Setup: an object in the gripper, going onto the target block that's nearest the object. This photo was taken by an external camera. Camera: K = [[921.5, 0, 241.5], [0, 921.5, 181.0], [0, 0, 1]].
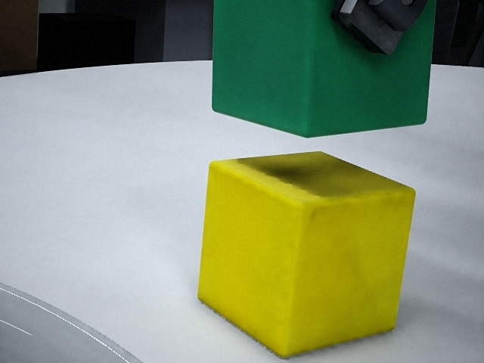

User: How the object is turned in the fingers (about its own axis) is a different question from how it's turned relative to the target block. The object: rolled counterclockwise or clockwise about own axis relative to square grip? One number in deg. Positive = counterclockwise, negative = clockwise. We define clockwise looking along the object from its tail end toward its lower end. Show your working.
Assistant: Across its lower end, its midline runs from [254, 125] to [373, 112]
Square in the fingers, that would run from [255, 125] to [372, 112]
So it's rolled about 1° clockwise
=> -1

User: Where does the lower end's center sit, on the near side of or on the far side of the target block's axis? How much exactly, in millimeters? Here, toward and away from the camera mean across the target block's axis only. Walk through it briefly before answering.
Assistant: Lower end at [316, 118], target block at [311, 173]
Gap along the axis ≈ 18.3 mm
Pushed straight on, it lands at [310, 173]
Its miss has a component of 0.1 px to the far side
Scale that way ≈ 0.81 px/mm
Offset = 0.1 / 0.81 = 0.1 mm
=> 0.1 mm to the far side

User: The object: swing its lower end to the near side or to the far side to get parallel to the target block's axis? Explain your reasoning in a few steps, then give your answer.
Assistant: If it were straight, the object would be seen about 78° from end-on
It's seen about 80° from end-on
Its tail end leans 80 - 78 = 2° to the far side, so its lower end points to the near side
=> far side

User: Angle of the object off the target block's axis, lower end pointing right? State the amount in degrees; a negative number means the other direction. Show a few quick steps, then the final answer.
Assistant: Lower end at [316, 118]
30 mm back along its center line: [321, 23]
If it were straight, that would be at [328, 24]
The difference has a component of 6.6 px left
At about 3.22 px/mm, that's 6.6 / 3.22 = 2.0 mm
Its tail end leans asin(2.0 / 30) = 4° that way, so its lower end points right
=> 4

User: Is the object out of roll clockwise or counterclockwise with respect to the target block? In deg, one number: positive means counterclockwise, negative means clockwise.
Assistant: 0

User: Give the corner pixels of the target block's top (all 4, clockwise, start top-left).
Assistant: [207, 159], [320, 149], [419, 188], [299, 204]

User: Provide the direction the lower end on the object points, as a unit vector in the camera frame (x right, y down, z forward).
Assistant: [-0.03, 0.97, 0.25]
